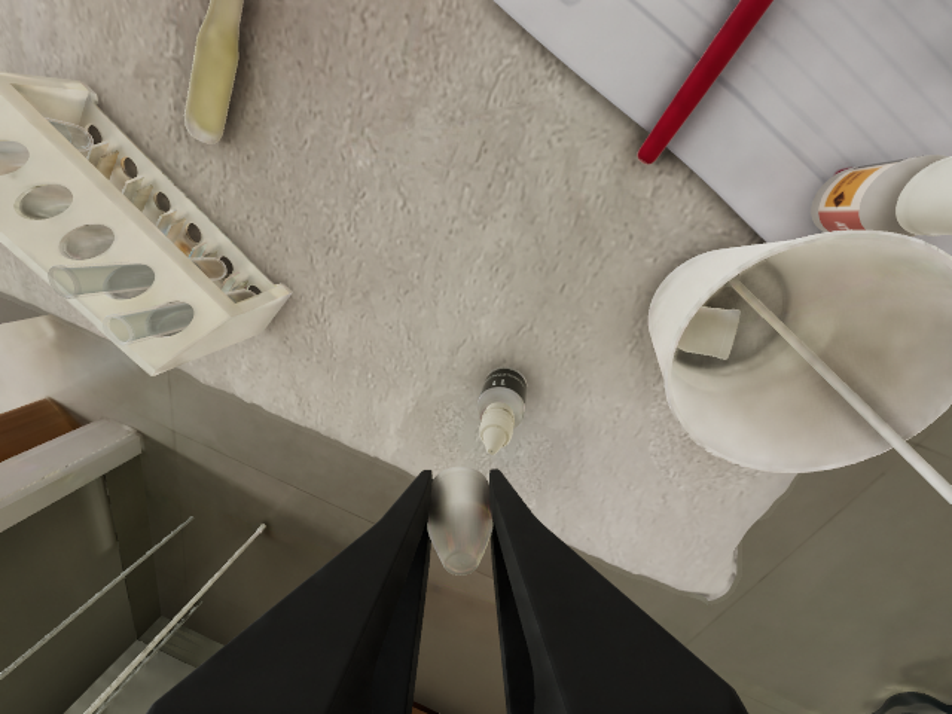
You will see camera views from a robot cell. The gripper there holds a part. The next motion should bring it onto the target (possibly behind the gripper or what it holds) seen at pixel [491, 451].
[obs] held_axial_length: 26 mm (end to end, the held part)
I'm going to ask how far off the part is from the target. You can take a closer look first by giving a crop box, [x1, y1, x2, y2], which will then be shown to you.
[370, 420, 550, 600]
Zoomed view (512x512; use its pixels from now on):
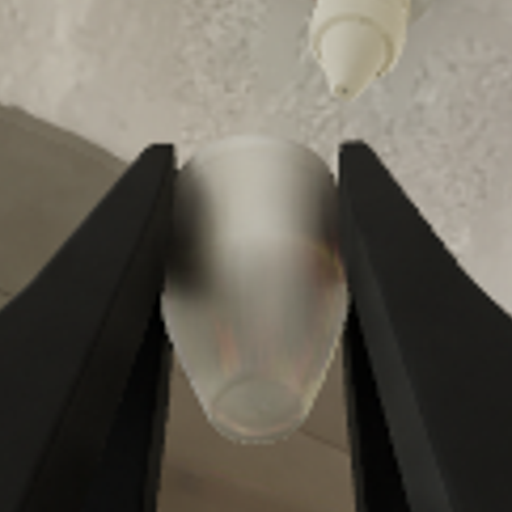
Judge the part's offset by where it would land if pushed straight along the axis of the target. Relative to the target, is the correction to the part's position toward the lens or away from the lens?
Toward the lens
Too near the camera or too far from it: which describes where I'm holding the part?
Too far from it.
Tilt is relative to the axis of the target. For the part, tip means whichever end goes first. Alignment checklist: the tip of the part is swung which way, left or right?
left
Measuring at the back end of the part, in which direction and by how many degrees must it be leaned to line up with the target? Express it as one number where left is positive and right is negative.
+15°
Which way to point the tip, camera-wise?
Toward the camera.
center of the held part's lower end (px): (253, 201)
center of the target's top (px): (344, 91)
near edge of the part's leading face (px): (272, 132)
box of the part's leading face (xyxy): [167, 131, 339, 266]
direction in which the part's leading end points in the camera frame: [-0.06, -0.37, 0.93]
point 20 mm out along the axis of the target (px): (314, 202)
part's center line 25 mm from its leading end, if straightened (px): (184, 401)
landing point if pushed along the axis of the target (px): (292, 88)
